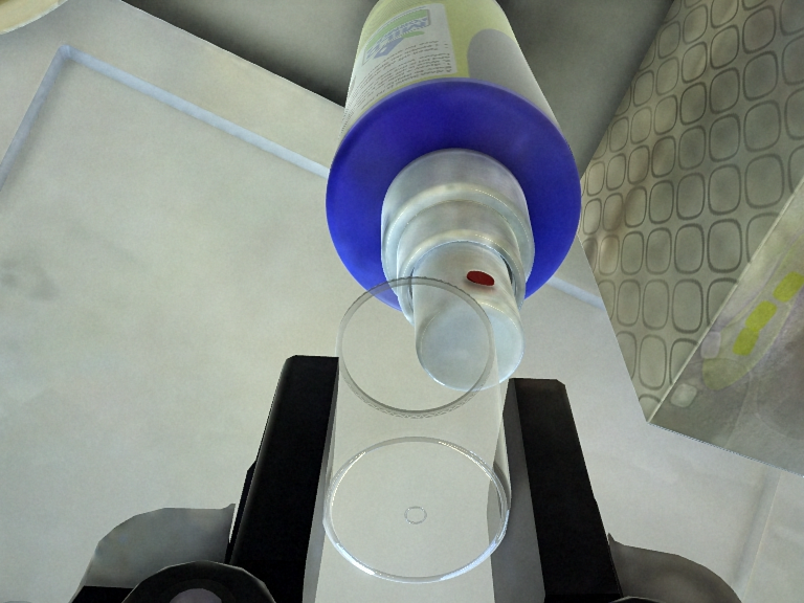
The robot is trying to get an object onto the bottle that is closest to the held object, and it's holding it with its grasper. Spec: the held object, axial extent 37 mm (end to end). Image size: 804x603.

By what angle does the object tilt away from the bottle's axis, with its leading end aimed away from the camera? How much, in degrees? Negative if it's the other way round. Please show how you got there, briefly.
Leading end at (415, 348)
30 mm back along its center line: (415, 476)
If it were straight, that would be at (417, 481)
The difference has a component of 5.6 px toward the camera
At about 6.88 px/mm, that's 5.6 / 6.88 = 0.8 mm
Its back end leans asin(0.8 / 30) = 2° that way, so its leading end points away from the camera
Answer: 2
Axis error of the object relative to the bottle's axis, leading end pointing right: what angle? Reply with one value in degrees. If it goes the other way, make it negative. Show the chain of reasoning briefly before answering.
Leading end at (415, 348)
30 mm back along its center line: (415, 476)
If it were straight, that would be at (417, 481)
The difference has a component of 1.0 px left
At about 8.67 px/mm, that's 1.0 / 8.67 = 0.1 mm
Its back end leans asin(0.1 / 30) = 0° that way
Answer: 0
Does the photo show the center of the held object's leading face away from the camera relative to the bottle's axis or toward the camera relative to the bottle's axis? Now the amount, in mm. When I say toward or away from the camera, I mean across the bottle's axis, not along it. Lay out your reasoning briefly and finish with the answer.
Leading end at (415, 348), bottle at (470, 348)
Gap along the axis ≈ 0.9 mm
Pushed straight on, it lands at (415, 345)
Its miss has a component of 6.6 px toward the camera
Scale that way ≈ 5.9 px/mm
Offset = 6.6 / 5.9 = 1.1 mm
Answer: 1.1 mm toward
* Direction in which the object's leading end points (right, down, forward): [0.01, -0.44, 0.90]
